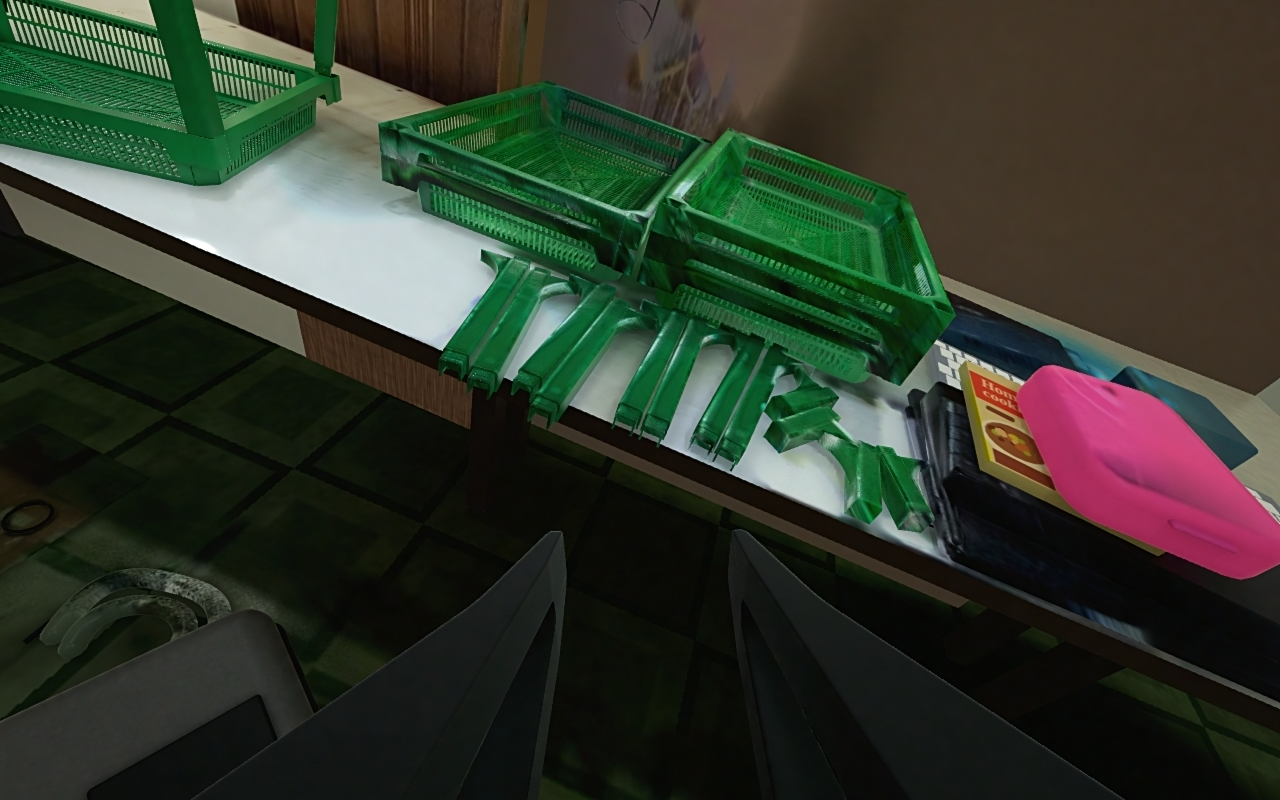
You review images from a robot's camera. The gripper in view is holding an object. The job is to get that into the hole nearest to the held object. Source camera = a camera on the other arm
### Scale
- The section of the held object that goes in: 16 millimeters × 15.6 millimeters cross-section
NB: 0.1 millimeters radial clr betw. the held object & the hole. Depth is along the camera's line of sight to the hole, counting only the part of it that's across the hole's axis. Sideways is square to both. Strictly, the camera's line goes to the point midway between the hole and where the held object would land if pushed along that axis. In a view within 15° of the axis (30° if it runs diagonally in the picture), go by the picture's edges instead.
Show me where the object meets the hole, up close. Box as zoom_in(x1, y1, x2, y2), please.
zoom_in(270, 10, 370, 110)
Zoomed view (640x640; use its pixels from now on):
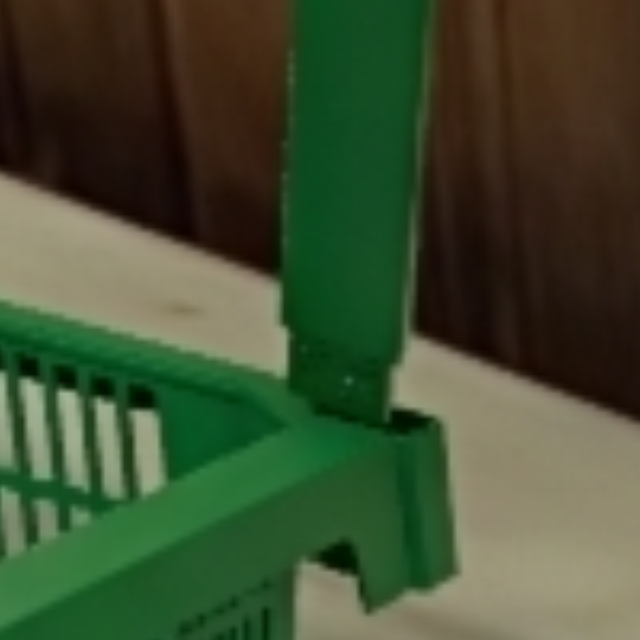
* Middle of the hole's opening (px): (372, 414)
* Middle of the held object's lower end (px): (340, 396)
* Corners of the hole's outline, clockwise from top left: (306, 410), (343, 392), (437, 418), (402, 435)
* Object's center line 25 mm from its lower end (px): (349, 248)
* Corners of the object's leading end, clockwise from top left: (295, 365), (394, 401), (385, 428), (284, 392)
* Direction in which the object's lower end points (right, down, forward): [-0.43, 0.68, 0.59]
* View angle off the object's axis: 72°
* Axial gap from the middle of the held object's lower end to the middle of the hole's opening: 2.0 mm
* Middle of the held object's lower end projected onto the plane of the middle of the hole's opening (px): (341, 409)

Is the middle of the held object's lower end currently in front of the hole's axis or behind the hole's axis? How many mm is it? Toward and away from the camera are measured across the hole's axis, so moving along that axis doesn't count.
Can't tell exactly from this view: somewhere between 7.0 mm in front and 10.0 mm behind. A closer look or another angle would help.

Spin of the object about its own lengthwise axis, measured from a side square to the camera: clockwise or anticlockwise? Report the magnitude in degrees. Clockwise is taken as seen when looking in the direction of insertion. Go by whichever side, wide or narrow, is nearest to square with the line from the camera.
Hard to tell from this view: somewhere between 19° clockwise and 10° anticlockwise. A closer look or another angle would help.

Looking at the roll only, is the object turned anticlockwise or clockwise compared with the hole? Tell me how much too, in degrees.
Can't tell exactly from this view: probably between 8° anticlockwise and 38° anticlockwise. A closer look or another angle would help.

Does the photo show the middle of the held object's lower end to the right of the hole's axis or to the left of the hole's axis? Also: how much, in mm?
4.9 mm left

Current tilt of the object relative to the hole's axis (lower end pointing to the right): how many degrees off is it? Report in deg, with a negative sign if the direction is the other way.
-10

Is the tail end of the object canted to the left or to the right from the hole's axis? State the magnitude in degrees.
10° right
